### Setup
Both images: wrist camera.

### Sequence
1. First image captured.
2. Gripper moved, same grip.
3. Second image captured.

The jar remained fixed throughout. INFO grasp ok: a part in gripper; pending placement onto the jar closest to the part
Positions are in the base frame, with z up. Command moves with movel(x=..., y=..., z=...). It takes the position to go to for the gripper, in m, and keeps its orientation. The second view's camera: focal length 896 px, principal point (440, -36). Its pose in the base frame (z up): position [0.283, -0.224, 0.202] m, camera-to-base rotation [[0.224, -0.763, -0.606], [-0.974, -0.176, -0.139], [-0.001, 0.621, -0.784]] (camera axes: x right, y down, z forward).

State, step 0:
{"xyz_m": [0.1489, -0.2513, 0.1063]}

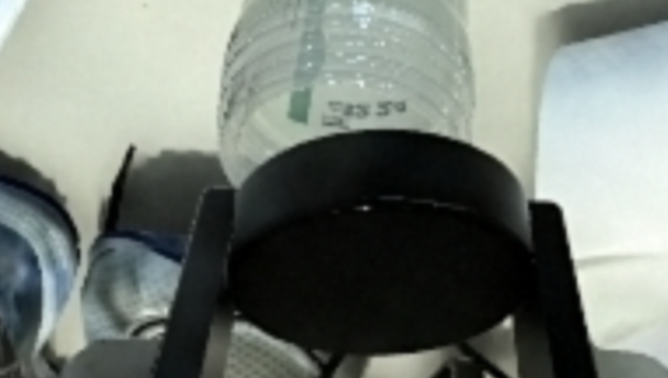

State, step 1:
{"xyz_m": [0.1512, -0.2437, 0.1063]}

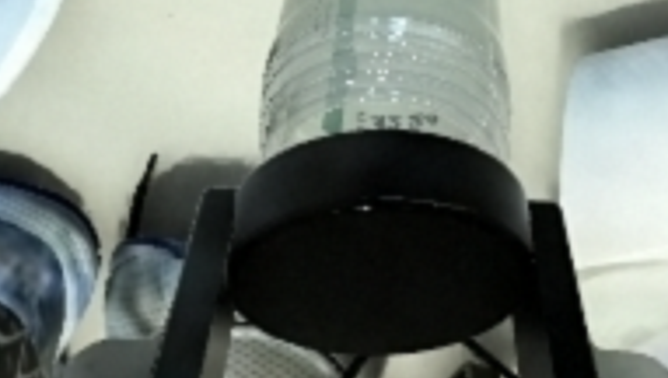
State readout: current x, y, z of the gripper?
[0.1512, -0.2437, 0.1063]
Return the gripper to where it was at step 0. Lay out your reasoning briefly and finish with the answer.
Now at [0.1512, -0.2437, 0.1063]
Move by [-0.0023, -0.0076, 0.0000]
x: 0.1512 - 0.0023 = 0.1489
y: -0.2437 - 0.0076 = -0.2513
z: 0.1063 + 0.0000 = 0.1063
=> movel(x=0.1489, y=-0.2513, z=0.1063)
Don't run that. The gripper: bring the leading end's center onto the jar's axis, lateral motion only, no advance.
movel(x=0.1510, y=-0.2434, z=0.1063)
